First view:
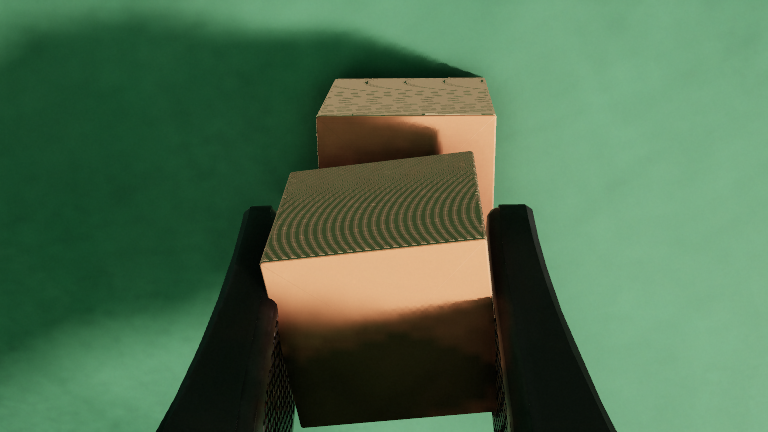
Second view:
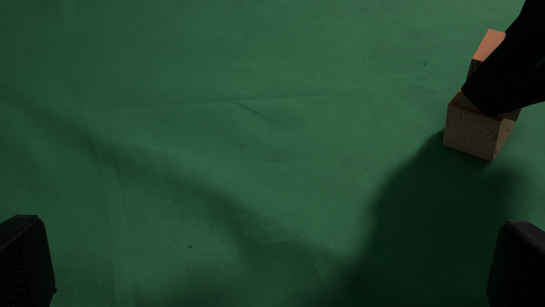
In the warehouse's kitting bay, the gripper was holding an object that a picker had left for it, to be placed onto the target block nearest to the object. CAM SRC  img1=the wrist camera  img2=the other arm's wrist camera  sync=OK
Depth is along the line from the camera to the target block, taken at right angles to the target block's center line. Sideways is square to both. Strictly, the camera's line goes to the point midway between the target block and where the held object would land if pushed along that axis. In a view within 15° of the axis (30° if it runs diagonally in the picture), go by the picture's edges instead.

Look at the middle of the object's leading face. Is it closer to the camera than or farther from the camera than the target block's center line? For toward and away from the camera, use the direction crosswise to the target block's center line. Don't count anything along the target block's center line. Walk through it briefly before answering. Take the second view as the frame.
The second view: leading end at [494, 96], target block at [484, 97]
The first view: leading end at [392, 238], target block at [406, 197]
Let g be the gap along the axis, d the offset away from the second view's camera, and s the offset to the right in the second view
s ≈ 5.0 mm
In the second view it looks 1.4 mm out along the axis: 0.8 g + 0.6 d - 0.01 s = 1.4
In the first view it looks -1.8 mm across the axis (right is positive): 0.94 d + 0.35 s = -1.8
Solving: g = 4.6 mm, d = -3.8 mm
Final answer: Closer

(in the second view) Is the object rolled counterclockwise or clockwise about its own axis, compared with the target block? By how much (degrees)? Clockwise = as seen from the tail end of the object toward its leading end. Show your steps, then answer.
Across its leading end, its midline runs from [467, 88] to [523, 104]
Matched to the target block, that would run from [468, 86] to [522, 106]
So it's rolled about 7° counterclockwise
Final answer: Counterclockwise, 7°

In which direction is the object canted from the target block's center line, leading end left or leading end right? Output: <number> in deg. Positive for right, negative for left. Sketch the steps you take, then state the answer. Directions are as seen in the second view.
Leading end at [494, 96]
10 mm back along its center line: [499, 81]
If it were straight, that would be at [497, 81]
The difference has a component of 2.0 px right
At about 2.04 px/mm, that's 2.0 / 2.04 = 1.0 mm
Its tail end leans asin(1.0 / 10) = 6° that way, so its leading end points left
Final answer: -6

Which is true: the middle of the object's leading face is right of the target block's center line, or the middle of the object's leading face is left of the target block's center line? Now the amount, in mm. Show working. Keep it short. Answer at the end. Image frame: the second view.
Leading end at [494, 96], target block at [484, 97]
Gap along the axis ≈ 4.6 mm
Pushed straight on, it lands at [493, 103]
Its miss has a component of 9.7 px right
Scale that way ≈ 1.95 px/mm
Offset = 9.7 / 1.95 = 5.0 mm
Final answer: Right, 5.0 mm

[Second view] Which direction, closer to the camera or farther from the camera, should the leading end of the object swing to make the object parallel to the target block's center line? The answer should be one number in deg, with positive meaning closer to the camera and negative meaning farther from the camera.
1

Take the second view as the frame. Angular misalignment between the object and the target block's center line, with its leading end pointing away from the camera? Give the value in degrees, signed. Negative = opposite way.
1
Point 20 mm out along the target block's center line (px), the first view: [402, 243]
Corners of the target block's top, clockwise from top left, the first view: [314, 115], [497, 113], [492, 273], [323, 273]
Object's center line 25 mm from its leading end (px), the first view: [387, 322]
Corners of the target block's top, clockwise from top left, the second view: [469, 76], [522, 90], [501, 122], [446, 105]
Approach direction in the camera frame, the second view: [0.12, 0.73, 0.67]
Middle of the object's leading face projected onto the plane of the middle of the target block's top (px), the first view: [393, 227]
